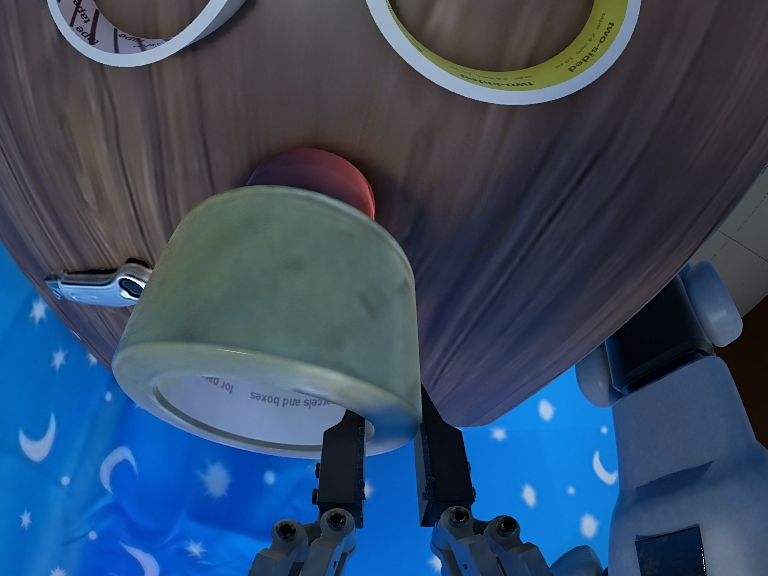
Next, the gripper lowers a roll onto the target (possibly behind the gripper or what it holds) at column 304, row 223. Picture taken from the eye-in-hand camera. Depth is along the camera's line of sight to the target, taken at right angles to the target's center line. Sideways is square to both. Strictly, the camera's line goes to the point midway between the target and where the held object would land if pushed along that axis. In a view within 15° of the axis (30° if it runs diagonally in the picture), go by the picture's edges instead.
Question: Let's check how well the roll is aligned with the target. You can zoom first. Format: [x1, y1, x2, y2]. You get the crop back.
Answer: [60, 80, 520, 540]
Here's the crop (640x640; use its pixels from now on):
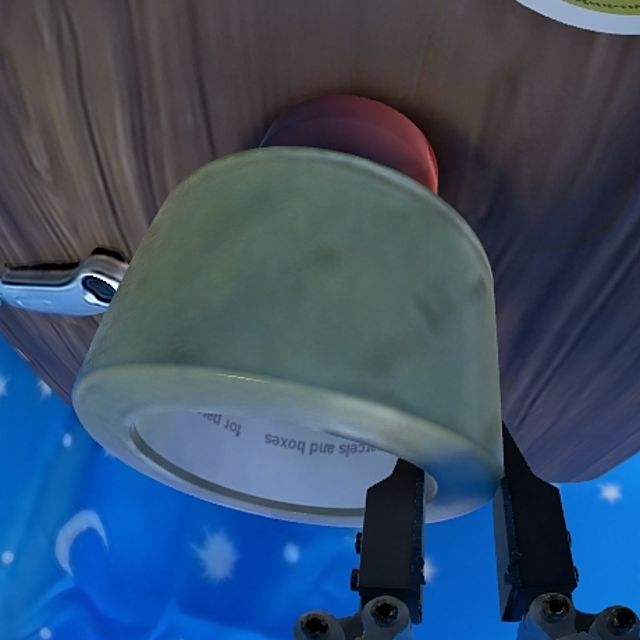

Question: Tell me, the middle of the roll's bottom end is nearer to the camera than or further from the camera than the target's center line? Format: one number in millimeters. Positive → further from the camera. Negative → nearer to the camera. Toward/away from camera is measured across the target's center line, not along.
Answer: +12.4

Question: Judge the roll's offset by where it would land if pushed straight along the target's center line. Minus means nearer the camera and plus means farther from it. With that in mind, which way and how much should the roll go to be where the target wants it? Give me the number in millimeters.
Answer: -12.4 mm

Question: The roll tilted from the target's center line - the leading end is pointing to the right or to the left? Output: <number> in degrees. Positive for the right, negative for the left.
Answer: -0.4

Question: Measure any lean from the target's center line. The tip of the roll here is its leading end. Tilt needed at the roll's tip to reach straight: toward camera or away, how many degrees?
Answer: Toward, 1.8°

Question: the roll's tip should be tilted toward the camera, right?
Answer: yes

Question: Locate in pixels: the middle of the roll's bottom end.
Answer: [316, 291]

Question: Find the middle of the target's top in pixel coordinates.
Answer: [339, 199]

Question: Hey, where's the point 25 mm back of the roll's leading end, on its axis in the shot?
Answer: [302, 355]

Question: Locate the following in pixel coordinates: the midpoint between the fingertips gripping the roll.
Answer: [460, 418]

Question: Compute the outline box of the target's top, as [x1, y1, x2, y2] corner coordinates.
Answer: [249, 118, 435, 262]

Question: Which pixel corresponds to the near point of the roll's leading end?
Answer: [354, 151]

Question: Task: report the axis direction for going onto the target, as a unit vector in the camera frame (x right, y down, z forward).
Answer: [0.02, -0.79, 0.62]

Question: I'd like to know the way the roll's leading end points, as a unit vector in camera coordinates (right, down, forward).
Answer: [0.01, -0.77, 0.64]

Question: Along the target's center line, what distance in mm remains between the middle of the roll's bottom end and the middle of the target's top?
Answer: 32.4 mm

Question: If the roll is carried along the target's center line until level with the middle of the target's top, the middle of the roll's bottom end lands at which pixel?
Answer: [334, 222]

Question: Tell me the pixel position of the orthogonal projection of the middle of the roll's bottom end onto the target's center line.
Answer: [321, 268]
